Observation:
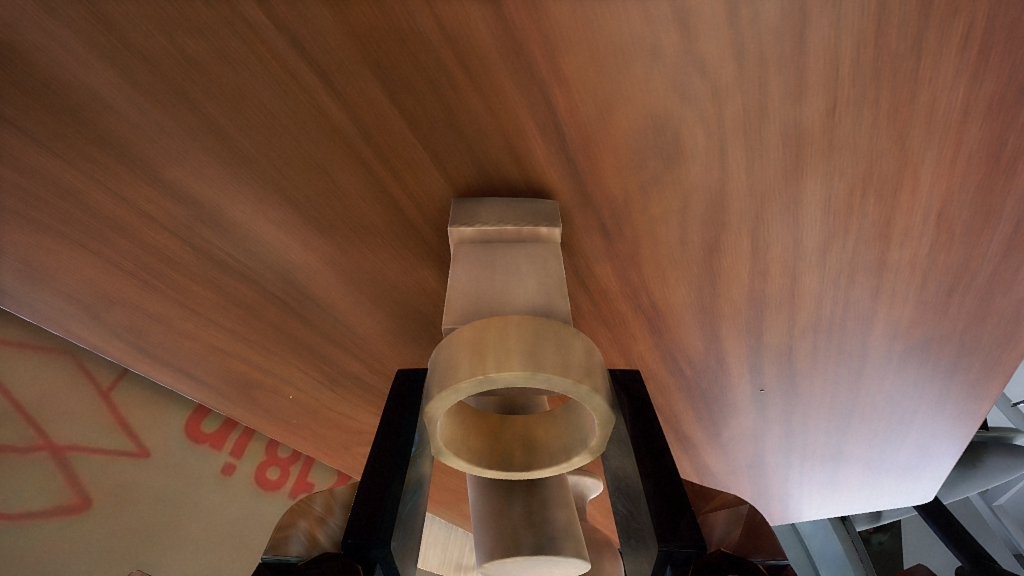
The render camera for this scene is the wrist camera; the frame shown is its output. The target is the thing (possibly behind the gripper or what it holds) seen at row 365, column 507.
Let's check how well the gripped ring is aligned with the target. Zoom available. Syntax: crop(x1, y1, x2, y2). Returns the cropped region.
crop(390, 240, 630, 480)
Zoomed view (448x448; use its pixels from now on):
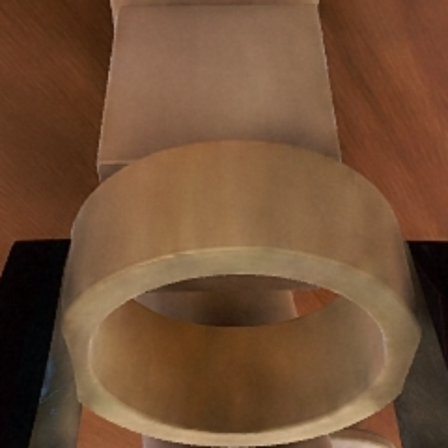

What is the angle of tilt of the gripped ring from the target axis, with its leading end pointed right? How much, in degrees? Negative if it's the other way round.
0

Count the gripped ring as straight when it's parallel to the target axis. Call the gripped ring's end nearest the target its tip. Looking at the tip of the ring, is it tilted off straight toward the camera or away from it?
Away

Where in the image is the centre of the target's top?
(219,234)

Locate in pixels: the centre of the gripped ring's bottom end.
(235,251)

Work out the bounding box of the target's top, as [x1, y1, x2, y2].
[92, 160, 343, 295]

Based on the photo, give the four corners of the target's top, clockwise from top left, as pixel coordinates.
(92,164), (343,160), (322,291), (119,295)

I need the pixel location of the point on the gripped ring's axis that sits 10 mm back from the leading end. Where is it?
(236,322)

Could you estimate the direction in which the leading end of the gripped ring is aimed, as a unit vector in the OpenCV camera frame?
[-0.01, -0.66, 0.76]

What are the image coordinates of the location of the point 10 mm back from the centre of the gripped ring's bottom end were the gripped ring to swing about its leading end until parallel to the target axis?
(237,326)

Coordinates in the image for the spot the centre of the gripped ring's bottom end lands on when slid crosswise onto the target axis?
(220,251)

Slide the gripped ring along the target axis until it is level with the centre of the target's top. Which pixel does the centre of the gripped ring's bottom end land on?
(234,234)
